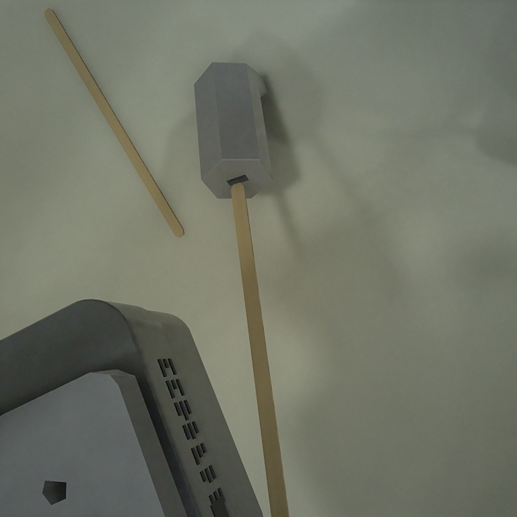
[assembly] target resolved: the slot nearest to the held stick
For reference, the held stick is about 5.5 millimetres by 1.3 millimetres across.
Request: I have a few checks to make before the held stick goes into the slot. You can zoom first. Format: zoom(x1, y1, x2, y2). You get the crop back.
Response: zoom(190, 160, 290, 260)
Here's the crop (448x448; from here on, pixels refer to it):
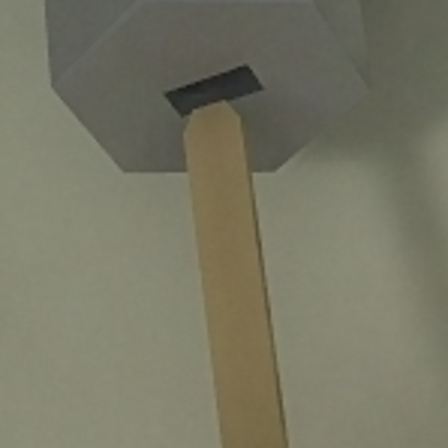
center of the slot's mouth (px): [213, 91]
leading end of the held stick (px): [211, 108]
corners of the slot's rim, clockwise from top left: [162, 93], [247, 64], [265, 89], [181, 117]
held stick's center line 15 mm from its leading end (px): [230, 254]
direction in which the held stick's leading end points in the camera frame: [-0.13, -0.90, 0.41]
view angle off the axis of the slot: 53°
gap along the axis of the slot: 2 mm
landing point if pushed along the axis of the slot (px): [209, 94]

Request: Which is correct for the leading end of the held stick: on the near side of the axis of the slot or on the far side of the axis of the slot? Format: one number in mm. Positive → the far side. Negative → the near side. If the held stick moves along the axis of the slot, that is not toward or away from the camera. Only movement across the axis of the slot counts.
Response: 0

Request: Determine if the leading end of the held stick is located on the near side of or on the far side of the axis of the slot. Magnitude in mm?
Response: 0 mm

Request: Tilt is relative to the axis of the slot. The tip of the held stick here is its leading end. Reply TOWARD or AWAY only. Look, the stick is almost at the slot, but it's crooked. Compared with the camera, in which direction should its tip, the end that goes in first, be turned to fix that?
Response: AWAY

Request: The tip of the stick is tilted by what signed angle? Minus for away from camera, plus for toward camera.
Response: +5°
